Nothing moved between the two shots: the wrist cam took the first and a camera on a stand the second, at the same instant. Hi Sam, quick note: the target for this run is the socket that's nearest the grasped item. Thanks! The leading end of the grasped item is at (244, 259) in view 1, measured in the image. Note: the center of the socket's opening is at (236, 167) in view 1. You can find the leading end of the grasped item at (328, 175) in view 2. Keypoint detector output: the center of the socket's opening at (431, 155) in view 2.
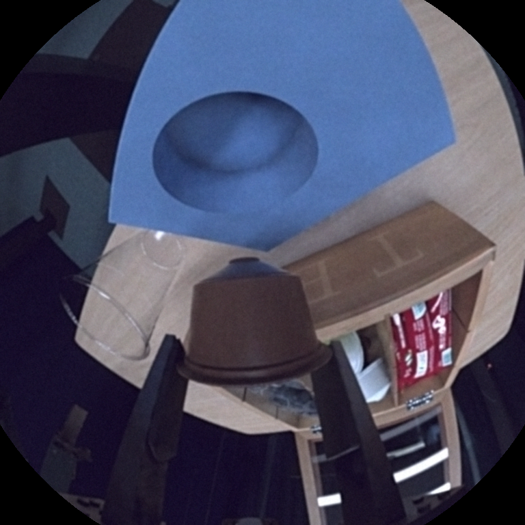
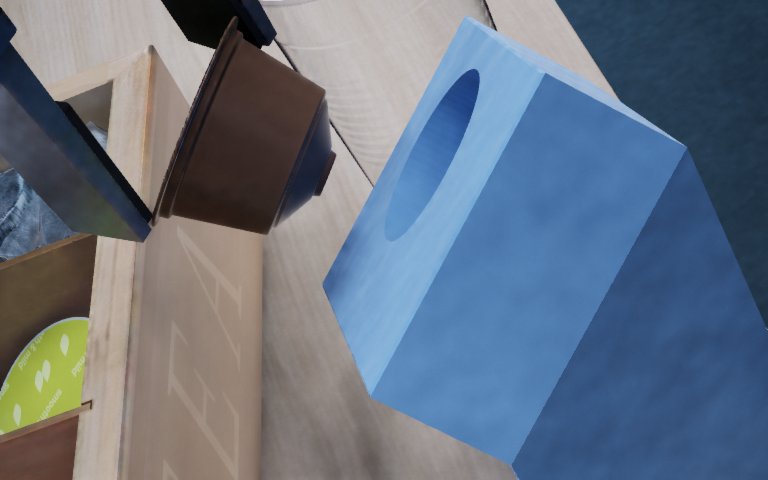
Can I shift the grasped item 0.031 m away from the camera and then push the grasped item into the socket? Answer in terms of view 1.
No. That move goes the wrong way. Swing the grasped item's tail end 11° toward the camera, pivoting on its leading end. Move the grasped item 0.031 m toward the camera. Then slide it straight in.
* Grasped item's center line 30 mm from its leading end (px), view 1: (252, 343)
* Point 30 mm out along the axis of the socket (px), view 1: (245, 275)
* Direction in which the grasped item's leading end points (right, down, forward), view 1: [-0.10, -0.98, 0.16]
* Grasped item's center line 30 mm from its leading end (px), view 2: (213, 129)
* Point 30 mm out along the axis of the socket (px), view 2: (316, 96)
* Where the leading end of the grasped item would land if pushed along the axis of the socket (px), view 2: (381, 202)
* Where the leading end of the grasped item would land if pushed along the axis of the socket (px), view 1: (241, 225)
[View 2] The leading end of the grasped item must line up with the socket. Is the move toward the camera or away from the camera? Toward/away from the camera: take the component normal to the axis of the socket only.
Toward
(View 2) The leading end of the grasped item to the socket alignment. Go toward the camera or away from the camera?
Toward
